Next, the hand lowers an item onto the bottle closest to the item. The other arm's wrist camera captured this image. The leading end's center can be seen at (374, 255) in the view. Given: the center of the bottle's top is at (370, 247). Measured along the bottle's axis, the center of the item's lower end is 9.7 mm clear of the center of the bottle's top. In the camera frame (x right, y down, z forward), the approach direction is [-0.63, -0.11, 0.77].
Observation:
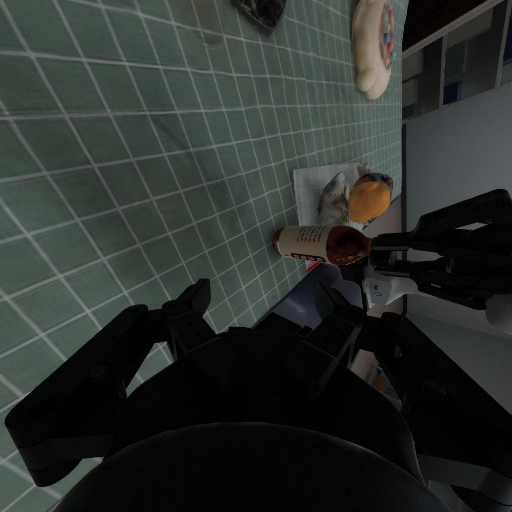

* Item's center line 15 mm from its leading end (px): (388, 256)
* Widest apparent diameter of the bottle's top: 19 px
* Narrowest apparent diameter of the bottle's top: 7 px
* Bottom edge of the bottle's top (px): (369, 256)
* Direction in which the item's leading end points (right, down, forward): [-0.60, -0.12, 0.79]
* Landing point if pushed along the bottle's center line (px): (367, 254)
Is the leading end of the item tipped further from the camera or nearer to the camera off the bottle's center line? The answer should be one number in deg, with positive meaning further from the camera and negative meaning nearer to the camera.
+2
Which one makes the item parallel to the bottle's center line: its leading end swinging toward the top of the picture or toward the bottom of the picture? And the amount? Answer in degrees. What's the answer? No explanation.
Down, 1°
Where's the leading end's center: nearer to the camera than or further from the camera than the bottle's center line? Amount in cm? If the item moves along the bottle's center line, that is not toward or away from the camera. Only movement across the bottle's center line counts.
Unclear from this view: probably between 1.60 cm nearer and 0.00 cm. A closer look or another angle would help.
